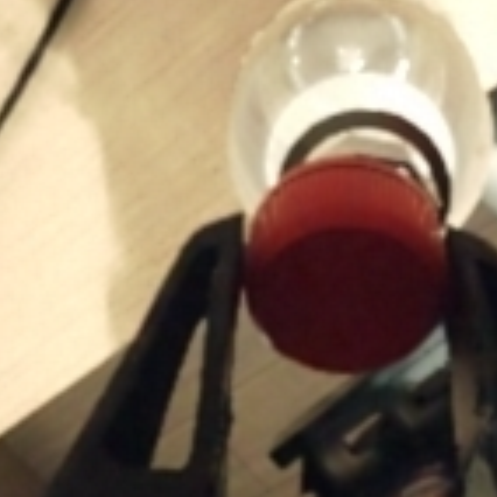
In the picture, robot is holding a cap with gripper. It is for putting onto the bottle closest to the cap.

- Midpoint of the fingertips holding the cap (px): (344, 248)

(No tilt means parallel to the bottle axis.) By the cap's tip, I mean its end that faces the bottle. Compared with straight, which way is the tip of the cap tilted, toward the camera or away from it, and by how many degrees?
Toward the camera, 11°

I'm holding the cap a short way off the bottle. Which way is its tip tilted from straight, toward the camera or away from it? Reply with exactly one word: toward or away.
toward
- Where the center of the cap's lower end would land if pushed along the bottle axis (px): (343, 227)
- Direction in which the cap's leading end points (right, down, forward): [0.05, -0.56, 0.83]
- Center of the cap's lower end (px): (344, 241)
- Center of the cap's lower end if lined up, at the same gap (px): (367, 238)
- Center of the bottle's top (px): (365, 224)
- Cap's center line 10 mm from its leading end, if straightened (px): (344, 264)
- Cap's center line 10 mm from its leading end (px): (345, 276)
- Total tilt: 11°
